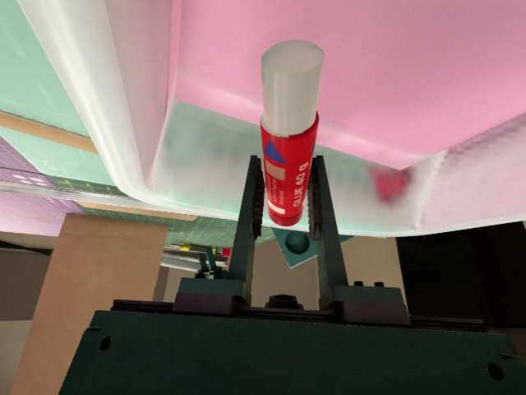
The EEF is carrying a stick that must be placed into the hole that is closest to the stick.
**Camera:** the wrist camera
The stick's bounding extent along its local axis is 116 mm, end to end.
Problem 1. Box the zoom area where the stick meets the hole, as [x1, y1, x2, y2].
[130, 60, 370, 300]
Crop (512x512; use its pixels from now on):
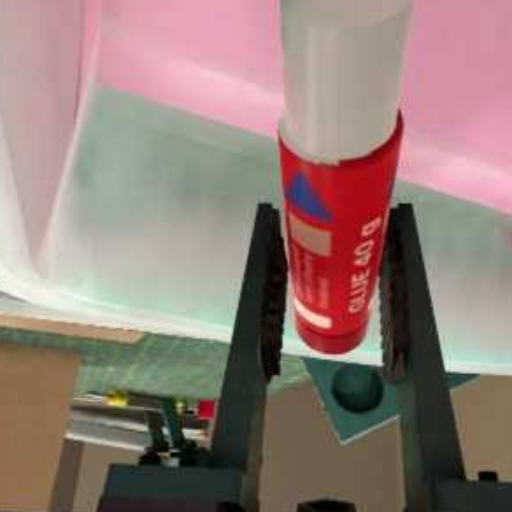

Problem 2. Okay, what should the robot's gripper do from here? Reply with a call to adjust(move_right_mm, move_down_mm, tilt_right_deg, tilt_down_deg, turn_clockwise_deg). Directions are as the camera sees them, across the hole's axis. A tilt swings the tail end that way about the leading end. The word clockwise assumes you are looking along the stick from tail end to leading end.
adjust(10.0, 5.0, -1, 12, 0)

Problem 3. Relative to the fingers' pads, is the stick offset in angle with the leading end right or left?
Right
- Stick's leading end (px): [330, 321]
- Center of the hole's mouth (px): [356, 385]
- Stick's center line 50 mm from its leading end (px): [326, 234]
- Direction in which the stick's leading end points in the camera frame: [0.11, 0.55, 0.83]

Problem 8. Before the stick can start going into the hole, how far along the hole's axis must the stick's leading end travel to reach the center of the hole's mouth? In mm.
Unclear when looking along the axis: probably 95 to 124 mm. A look from the side would settle it.
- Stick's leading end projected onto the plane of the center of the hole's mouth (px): [338, 377]
